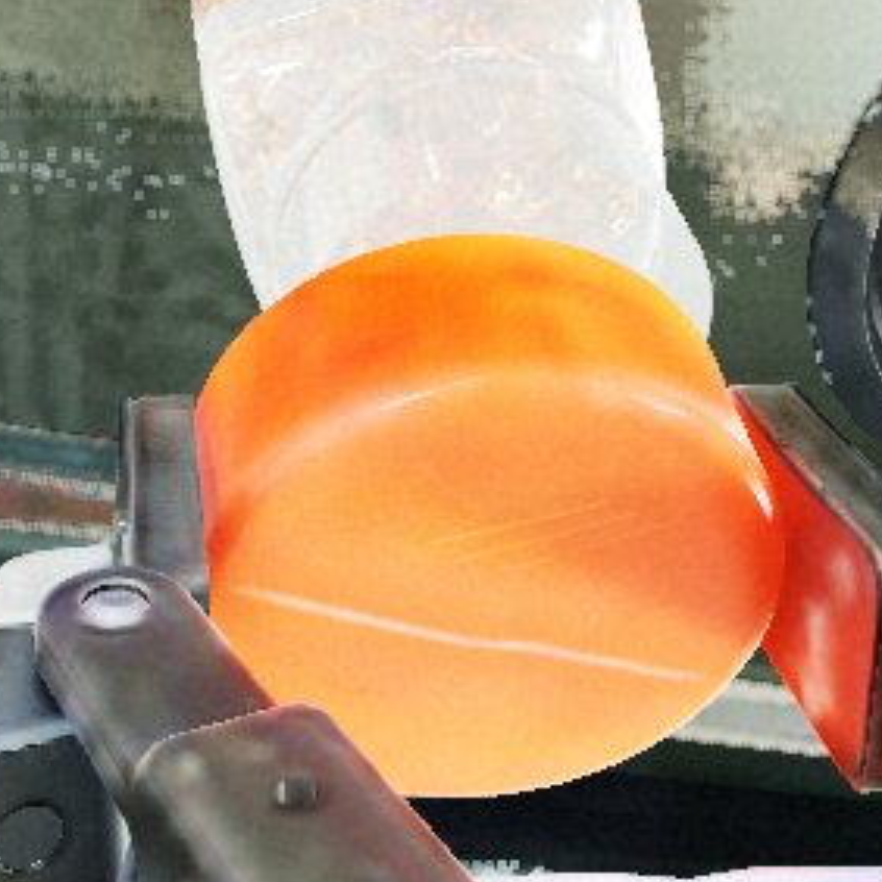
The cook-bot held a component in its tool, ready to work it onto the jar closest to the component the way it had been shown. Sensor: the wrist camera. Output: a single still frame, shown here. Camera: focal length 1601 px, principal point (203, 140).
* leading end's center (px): (452, 450)
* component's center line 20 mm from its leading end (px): (488, 597)
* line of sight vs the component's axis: 43 degrees
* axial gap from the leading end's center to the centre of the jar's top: 23.8 mm
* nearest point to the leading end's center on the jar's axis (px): (551, 483)
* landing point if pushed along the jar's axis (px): (412, 308)
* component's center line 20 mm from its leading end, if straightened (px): (493, 599)

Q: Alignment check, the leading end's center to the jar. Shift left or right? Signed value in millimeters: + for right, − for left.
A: 8.9

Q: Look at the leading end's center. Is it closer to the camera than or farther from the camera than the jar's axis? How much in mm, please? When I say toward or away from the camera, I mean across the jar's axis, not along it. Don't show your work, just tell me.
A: closer, 8.7 mm

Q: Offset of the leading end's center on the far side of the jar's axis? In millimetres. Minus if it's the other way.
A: -8.7
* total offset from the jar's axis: 12.4 mm
